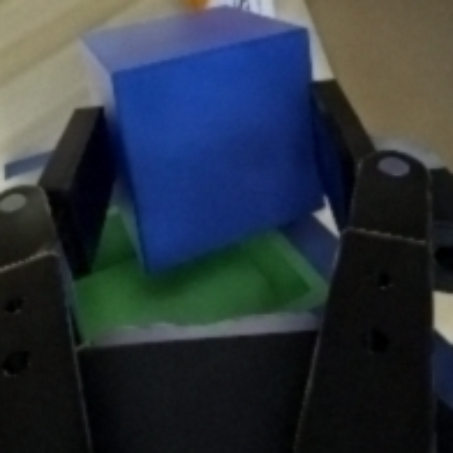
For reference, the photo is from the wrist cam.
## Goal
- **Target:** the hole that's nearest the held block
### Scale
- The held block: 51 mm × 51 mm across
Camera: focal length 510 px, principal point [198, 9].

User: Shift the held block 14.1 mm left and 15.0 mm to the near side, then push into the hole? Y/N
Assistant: No. Tilt the held block's tail end 4° to the near side, pivoting on its leading end. Then make that move, and push it straight in.

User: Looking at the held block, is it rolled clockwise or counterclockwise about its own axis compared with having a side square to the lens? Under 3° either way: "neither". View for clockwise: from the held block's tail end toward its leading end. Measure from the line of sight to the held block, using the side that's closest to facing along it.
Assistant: counterclockwise

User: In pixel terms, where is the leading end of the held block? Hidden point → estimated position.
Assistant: [206, 195]

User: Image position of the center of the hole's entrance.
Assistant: [165, 260]

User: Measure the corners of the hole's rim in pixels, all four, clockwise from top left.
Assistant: [48, 237], [216, 177], [313, 290], [80, 400]

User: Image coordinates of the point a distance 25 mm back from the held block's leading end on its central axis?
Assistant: [194, 117]

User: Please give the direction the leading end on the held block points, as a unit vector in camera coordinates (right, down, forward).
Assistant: [0.14, 0.97, 0.18]

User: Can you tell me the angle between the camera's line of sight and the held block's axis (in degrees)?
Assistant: 59

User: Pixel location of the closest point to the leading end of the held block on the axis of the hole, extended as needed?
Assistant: [162, 237]

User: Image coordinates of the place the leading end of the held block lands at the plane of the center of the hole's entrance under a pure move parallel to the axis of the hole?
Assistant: [209, 217]
